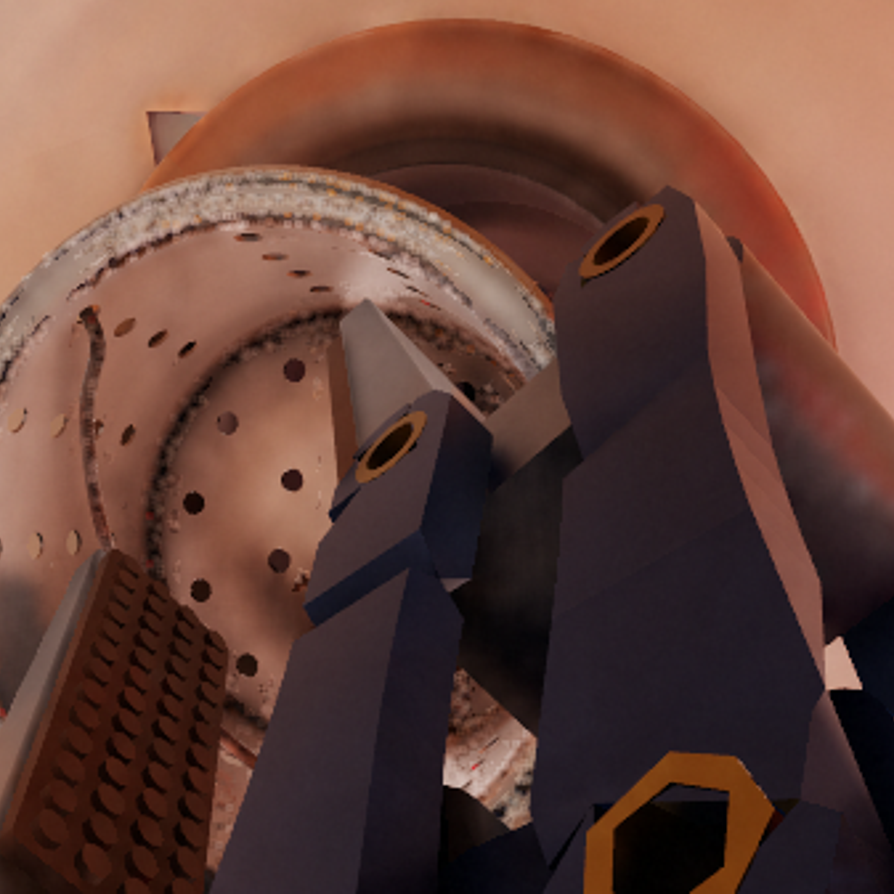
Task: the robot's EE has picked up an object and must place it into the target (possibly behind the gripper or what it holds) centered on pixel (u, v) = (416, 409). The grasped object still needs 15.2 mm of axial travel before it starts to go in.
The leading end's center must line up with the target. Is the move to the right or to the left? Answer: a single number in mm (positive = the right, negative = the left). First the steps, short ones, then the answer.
Leading end at (353, 533), target at (416, 409)
Gap along the axis ≈ 15.2 mm
Pushed straight in, it lands at (380, 517)
Its miss has a component of 35.6 px to the left
Scale that way ≈ 6.62 px/mm
Offset = 35.6 / 6.62 = 5.4 mm
Answer: 5.4
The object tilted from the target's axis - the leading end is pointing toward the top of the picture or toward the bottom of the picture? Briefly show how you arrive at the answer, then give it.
Leading end at (353, 533)
30 mm back along its center line: (276, 541)
If it were straight, that would be at (283, 573)
The difference has a component of 31.6 px toward the top of the picture
At about 8.87 px/mm, that's 31.6 / 8.87 = 3.6 mm
Its tail end leans asin(3.6 / 30) = 7° that way, so its leading end points toward the bottom of the picture
Answer: down
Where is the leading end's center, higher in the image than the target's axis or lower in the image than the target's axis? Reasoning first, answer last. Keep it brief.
Leading end at (353, 533), target at (416, 409)
Gap along the axis ≈ 15.2 mm
Pushed straight in, it lands at (380, 517)
Its miss has a component of 109.4 px toward the bottom of the picture
Scale that way ≈ 6.72 px/mm
Offset = 109.4 / 6.72 = 16.3 mm
Answer: lower
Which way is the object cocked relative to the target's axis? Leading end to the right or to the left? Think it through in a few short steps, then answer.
Leading end at (353, 533)
30 mm back along its center line: (276, 541)
If it were straight, that would be at (283, 573)
The difference has a component of 8.2 px to the left
At about 8.49 px/mm, that's 8.2 / 8.49 = 1.0 mm
Its tail end leans asin(1.0 / 30) = 2° that way, so its leading end points to the right
Answer: right
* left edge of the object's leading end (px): (147, 522)
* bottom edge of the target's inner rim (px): (414, 713)
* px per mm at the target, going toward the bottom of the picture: 6.8
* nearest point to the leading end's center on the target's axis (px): (392, 415)
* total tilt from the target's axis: 7°
